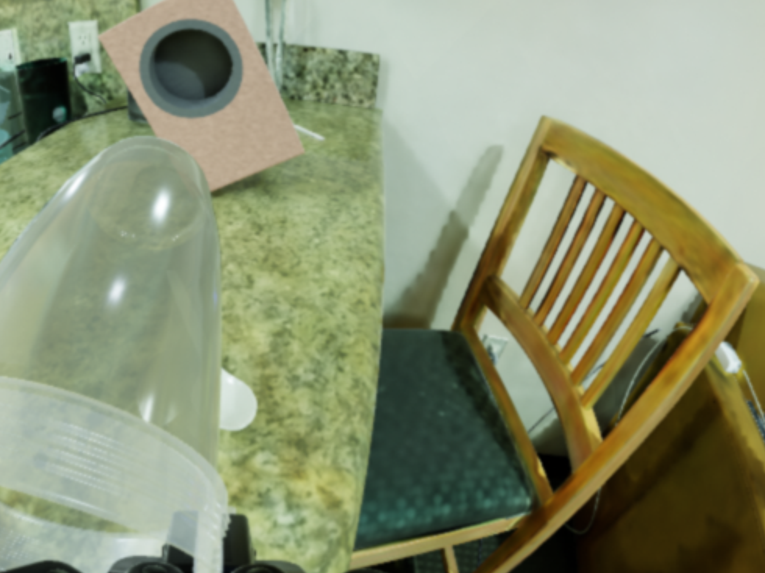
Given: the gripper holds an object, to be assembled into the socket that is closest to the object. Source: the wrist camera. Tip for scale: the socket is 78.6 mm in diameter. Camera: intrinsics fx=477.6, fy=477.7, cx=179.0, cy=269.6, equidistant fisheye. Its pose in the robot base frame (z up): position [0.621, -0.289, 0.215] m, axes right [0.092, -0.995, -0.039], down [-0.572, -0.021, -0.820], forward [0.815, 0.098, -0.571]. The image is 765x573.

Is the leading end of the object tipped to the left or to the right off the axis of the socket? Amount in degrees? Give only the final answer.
Right, 2 deg
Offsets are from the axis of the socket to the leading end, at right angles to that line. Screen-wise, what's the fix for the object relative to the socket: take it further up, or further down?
Take it further up on the screen.
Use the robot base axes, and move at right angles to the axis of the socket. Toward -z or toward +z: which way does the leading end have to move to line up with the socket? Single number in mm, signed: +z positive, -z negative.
24
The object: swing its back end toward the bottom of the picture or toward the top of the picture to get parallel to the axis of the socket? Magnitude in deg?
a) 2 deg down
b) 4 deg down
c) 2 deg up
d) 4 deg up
d
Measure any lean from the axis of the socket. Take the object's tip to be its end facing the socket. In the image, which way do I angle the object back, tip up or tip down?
Tip down
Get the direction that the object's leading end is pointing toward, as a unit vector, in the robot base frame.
[1.00, -0.03, 0.08]
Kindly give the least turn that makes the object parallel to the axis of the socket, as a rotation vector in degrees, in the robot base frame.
[0, 4, 2]
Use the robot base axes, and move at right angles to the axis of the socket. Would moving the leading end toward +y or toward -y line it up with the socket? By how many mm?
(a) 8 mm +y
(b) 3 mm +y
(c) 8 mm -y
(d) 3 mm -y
c
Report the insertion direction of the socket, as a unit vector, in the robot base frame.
[1.00, 0.00, 0.00]
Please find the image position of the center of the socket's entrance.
(190, 69)
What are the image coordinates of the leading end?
(148, 190)
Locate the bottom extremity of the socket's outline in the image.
(190, 109)
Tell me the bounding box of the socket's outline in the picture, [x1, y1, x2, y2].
[149, 29, 232, 108]
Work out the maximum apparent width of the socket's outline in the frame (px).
85 px
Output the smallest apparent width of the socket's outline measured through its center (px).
80 px
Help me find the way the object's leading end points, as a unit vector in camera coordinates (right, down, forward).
[0.12, -0.63, 0.77]
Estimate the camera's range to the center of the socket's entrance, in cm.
45.5 cm
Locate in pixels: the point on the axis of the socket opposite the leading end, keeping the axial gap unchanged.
(161, 148)
